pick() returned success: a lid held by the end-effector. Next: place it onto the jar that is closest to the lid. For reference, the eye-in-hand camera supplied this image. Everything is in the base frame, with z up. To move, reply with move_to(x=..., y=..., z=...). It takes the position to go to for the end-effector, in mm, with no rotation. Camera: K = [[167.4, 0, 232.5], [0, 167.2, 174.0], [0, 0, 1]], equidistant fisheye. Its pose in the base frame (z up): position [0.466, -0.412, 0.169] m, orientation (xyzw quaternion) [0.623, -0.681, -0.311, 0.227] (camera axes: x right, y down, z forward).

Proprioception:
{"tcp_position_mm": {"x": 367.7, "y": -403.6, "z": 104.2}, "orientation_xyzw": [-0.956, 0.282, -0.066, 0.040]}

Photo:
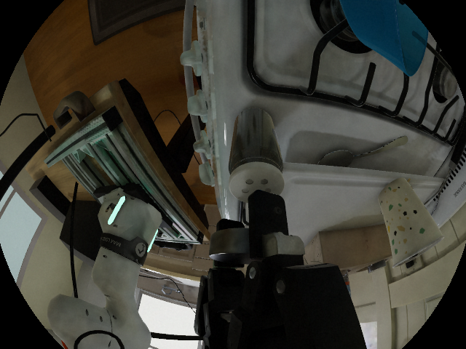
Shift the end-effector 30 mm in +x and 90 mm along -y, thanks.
move_to(x=397.7, y=-493.6, z=104.2)

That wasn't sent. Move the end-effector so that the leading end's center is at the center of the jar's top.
move_to(x=379.9, y=-411.1, z=72.1)
